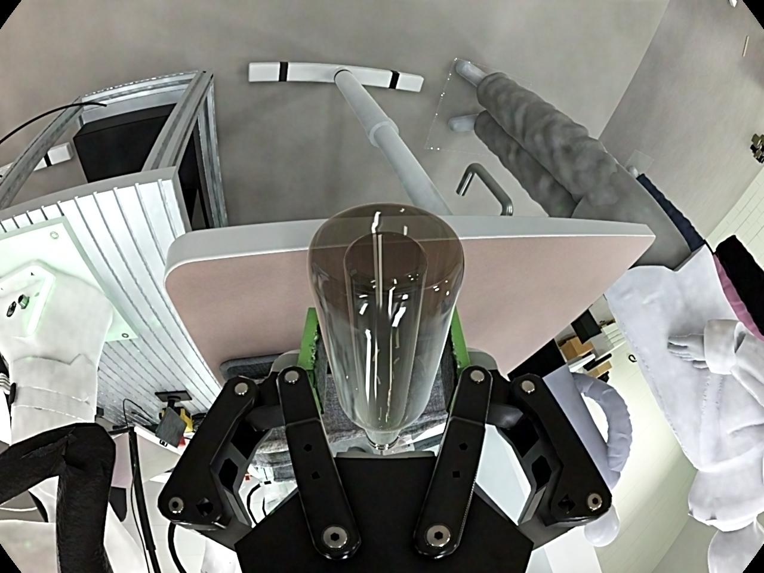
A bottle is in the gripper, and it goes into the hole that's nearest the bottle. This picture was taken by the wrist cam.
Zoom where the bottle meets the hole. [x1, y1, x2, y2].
[310, 360, 470, 520]
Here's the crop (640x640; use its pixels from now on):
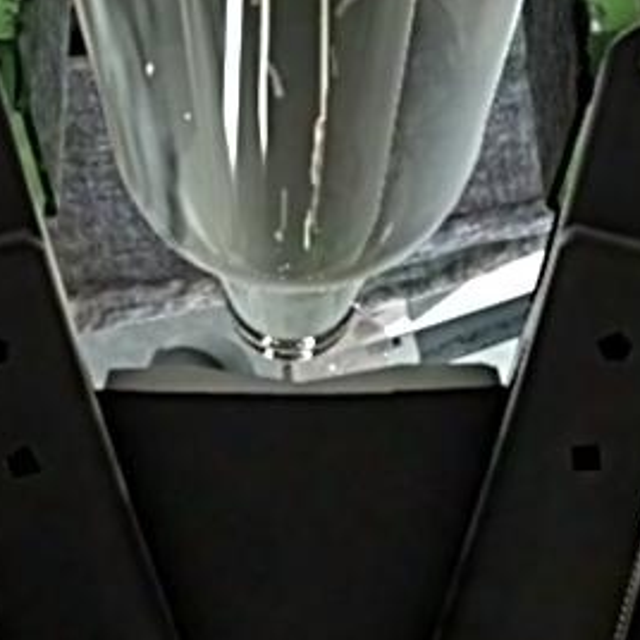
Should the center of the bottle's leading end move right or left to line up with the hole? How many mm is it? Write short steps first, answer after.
Leading end at (291, 306), hole at (201, 383)
Gap along the axis ≈ 129.7 mm
Pushed straight in, it lands at (187, 383)
Its miss has a component of 14.2 px left
Scale that way ≈ 3.34 px/mm
Offset = 14.2 / 3.34 = 4.3 mm
So: Right, 4.3 mm
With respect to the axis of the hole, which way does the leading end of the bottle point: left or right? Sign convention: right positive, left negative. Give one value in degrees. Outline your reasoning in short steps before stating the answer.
Leading end at (291, 306)
50 mm back along its center line: (293, 220)
If it were straight, that would be at (361, 251)
The difference has a component of 66.0 px left
At about 5.72 px/mm, that's 66.0 / 5.72 = 11.5 mm
Its back end leans asin(11.5 / 50) = 13° that way, so its leading end points right
So: 13
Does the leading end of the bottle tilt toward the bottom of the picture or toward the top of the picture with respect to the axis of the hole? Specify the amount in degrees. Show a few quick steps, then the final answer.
Leading end at (291, 306)
50 mm back along its center line: (293, 220)
If it were straight, that would be at (361, 251)
The difference has a component of 29.9 px toward the top of the picture
At about 5.57 px/mm, that's 29.9 / 5.57 = 5.4 mm
Its back end leans asin(5.4 / 50) = 6° that way, so its leading end points toward the bottom of the picture
So: Down, 6°
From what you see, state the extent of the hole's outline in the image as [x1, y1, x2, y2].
[145, 330, 257, 437]
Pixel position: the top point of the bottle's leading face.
(291, 249)
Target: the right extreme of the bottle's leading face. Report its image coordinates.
(354, 304)
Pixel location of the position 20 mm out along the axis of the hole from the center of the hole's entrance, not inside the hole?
(213, 375)
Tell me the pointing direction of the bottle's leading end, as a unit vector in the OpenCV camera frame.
[0.00, 0.70, 0.72]
